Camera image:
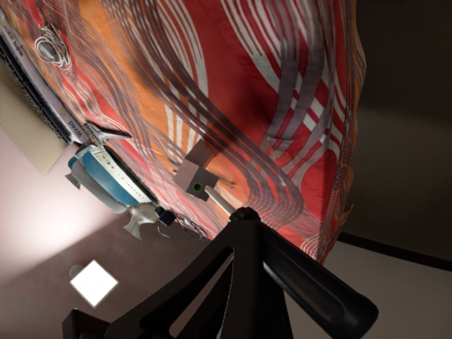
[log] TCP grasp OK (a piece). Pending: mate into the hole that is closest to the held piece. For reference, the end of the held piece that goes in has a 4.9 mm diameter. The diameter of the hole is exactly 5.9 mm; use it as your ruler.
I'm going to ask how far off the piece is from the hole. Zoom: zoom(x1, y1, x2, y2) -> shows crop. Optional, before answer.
zoom(170, 140, 270, 240)
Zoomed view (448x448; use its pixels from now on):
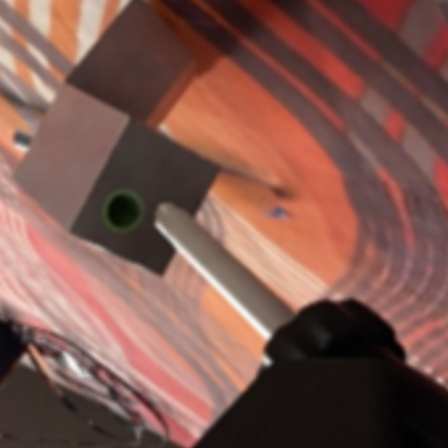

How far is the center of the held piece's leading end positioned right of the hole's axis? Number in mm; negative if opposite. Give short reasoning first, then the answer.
Leading end at (160, 207), hole at (123, 210)
Gap along the axis ≈ 12.5 mm
Pushed straight in, it lands at (132, 188)
Its miss has a component of 9.9 px right
Scale that way ≈ 5.78 px/mm
Offset = 9.9 / 5.78 = 1.7 mm
So: 1.7

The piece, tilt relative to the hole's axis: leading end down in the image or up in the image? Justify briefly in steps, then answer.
Leading end at (160, 207)
30 mm back along its center line: (253, 298)
If it were straight, that would be at (249, 268)
The difference has a component of 31.7 px down in the image
At about 7.35 px/mm, that's 31.7 / 7.35 = 4.3 mm
Its tail end leans asin(4.3 / 30) = 8° that way, so its leading end points up in the image
So: up

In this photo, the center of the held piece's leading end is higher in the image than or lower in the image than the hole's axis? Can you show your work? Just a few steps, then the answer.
Leading end at (160, 207), hole at (123, 210)
Gap along the axis ≈ 12.5 mm
Pushed straight in, it lands at (132, 188)
Its miss has a component of 21.5 px up in the image
Scale that way ≈ 5.88 px/mm
Offset = 21.5 / 5.88 = 3.7 mm
So: higher

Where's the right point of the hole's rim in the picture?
(140, 208)

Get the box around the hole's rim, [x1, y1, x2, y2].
[106, 193, 140, 228]

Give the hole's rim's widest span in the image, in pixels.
36 px

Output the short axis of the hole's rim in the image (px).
32 px

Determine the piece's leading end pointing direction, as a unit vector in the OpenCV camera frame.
[-0.47, -0.32, 0.82]

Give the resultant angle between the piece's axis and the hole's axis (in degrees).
8°
